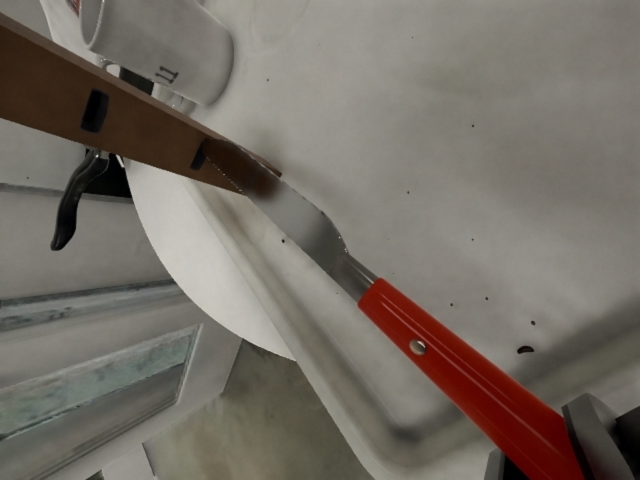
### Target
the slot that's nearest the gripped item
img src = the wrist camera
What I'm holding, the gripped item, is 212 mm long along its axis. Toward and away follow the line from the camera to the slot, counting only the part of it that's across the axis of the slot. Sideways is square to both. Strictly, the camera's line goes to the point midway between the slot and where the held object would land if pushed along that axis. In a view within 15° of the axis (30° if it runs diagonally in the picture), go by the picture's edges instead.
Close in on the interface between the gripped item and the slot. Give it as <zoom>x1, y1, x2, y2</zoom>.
<zoom>140, 90, 250, 200</zoom>
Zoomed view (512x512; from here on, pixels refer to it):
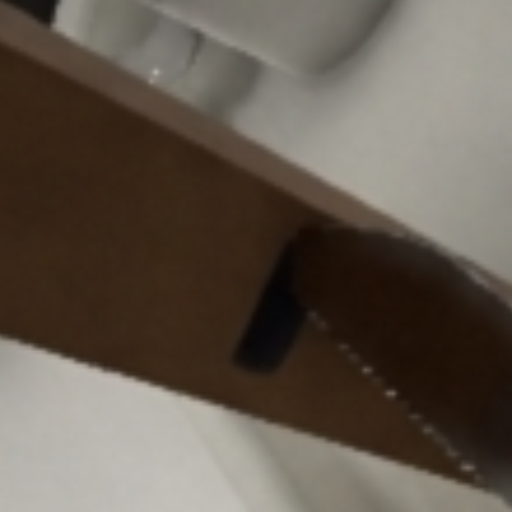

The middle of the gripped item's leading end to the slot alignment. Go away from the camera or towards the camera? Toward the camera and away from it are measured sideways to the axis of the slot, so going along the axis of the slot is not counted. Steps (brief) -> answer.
Leading end at (300, 238), slot at (282, 310)
Gap along the axis ≈ 1.1 mm
Pushed straight in, it lands at (296, 234)
Its miss has a component of 46.9 px towards the camera
Scale that way ≈ 8.11 px/mm
Offset = 46.9 / 8.11 = 5.8 mm
Answer: away

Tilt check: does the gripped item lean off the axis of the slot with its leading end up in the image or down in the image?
down

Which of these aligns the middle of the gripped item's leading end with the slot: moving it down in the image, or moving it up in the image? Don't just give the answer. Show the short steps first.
Leading end at (300, 238), slot at (282, 310)
Gap along the axis ≈ 1.1 mm
Pushed straight in, it lands at (296, 234)
Its miss has a component of 63.7 px up in the image
Scale that way ≈ 7.81 px/mm
Offset = 63.7 / 7.81 = 8.2 mm
Answer: down

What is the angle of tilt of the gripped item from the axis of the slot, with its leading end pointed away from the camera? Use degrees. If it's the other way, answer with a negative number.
-1
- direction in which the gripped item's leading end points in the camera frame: [-0.69, -0.59, 0.42]
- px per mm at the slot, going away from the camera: 7.8
